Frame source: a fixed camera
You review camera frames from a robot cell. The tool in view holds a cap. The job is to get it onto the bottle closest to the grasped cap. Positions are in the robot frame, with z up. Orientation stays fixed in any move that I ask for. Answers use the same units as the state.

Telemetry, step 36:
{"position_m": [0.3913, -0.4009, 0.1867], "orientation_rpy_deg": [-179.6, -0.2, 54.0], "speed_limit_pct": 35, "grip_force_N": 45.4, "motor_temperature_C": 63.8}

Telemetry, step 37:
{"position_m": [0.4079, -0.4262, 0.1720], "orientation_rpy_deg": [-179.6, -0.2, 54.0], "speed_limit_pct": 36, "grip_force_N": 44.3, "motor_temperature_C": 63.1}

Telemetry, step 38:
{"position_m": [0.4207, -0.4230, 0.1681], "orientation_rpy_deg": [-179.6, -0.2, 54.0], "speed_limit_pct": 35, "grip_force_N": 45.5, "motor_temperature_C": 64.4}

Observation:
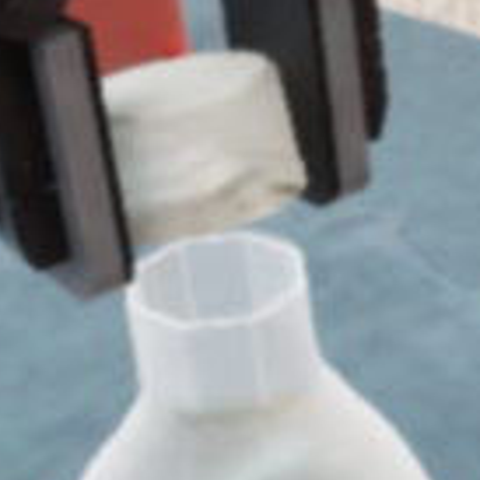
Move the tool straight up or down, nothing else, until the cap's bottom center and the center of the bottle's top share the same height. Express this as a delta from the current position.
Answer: [0.0000, 0.0000, -0.0109]

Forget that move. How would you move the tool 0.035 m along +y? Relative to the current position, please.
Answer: [0.0000, 0.0350, 0.0000]

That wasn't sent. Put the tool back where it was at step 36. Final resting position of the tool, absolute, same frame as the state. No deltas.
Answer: [0.3913, -0.4009, 0.1867]
